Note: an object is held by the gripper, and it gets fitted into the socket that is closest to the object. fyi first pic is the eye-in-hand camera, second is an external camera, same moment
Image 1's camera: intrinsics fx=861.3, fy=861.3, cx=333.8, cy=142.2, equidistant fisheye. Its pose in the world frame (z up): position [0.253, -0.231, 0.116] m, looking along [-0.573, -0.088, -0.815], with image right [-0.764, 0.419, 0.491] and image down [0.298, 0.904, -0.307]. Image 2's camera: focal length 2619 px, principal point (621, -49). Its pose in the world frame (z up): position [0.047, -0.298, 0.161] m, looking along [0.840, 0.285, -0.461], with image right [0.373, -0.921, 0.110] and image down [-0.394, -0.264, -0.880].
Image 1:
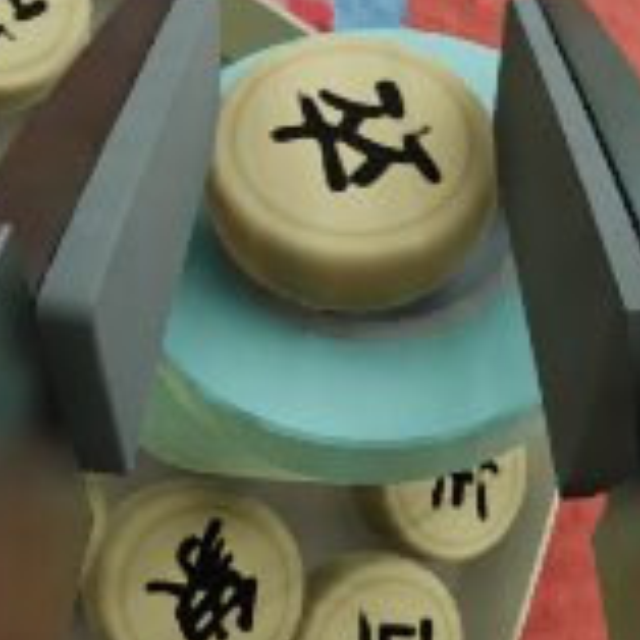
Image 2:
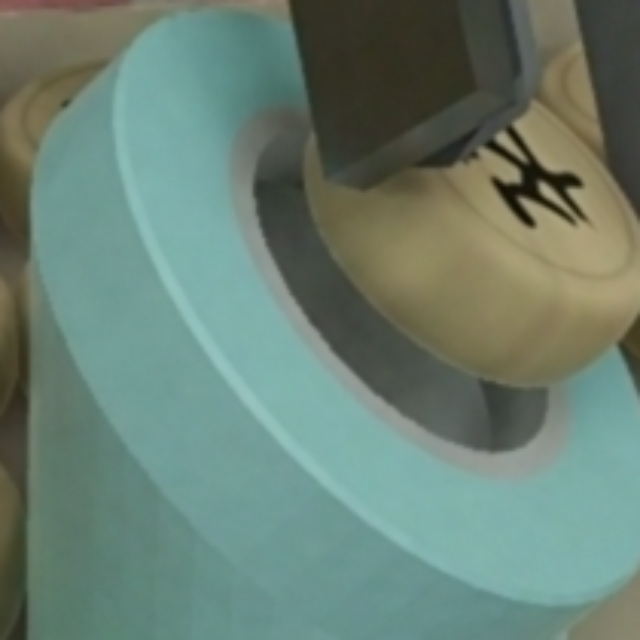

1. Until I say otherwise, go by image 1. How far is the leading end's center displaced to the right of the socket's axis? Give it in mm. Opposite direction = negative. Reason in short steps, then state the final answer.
Leading end at (349, 200), socket at (376, 196)
Gap along the axis ≈ 1.5 mm
Pushed straight in, it lands at (349, 209)
Its miss has a component of 27.4 px to the left
Scale that way ≈ 9.62 px/mm
Offset = 27.4 / 9.62 = 2.8 mm
Answer: -2.8

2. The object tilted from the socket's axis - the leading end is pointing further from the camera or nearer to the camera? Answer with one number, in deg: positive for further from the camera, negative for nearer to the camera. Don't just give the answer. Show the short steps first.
Leading end at (349, 200)
10 mm back along its center line: (353, 138)
If it were straight, that would be at (346, 132)
The difference has a component of 5.8 px nearer to the camera
At about 7.79 px/mm, that's 5.8 / 7.79 = 0.7 mm
Its back end leans asin(0.7 / 10) = 4° that way, so its leading end points further from the camera
Answer: 4

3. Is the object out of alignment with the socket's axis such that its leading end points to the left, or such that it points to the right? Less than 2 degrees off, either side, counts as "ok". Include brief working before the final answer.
Leading end at (349, 200)
10 mm back along its center line: (353, 138)
If it were straight, that would be at (346, 132)
The difference has a component of 7.1 px to the right
At about 10.74 px/mm, that's 7.1 / 10.74 = 0.7 mm
Its back end leans asin(0.7 / 10) = 4° that way, so its leading end points to the left
Answer: left

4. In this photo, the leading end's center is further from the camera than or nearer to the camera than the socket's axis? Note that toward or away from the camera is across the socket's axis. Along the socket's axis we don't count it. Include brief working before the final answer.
Image 1: leading end at (349, 200), socket at (376, 196)
Image 2: leading end at (434, 264), socket at (405, 286)
Let g be the gap along the axis, d the offset away from image 1's camera, and s the offset to the right in image 1
s ≈ -2.8 mm
In image 1 it looks -0.4 mm out along the axis: 0.64 g + 0.77 d + 0.02 s = -0.4
In image 2 it looks 2.8 mm out along the axis: 0.89 g - 0.25 d - 0.37 s = 2.8
Solving: g = 1.5 mm, d = -1.7 mm
Answer: nearer
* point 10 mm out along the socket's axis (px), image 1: (376, 129)
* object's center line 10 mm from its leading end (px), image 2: (513, 177)
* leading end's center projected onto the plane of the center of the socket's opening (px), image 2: (421, 275)
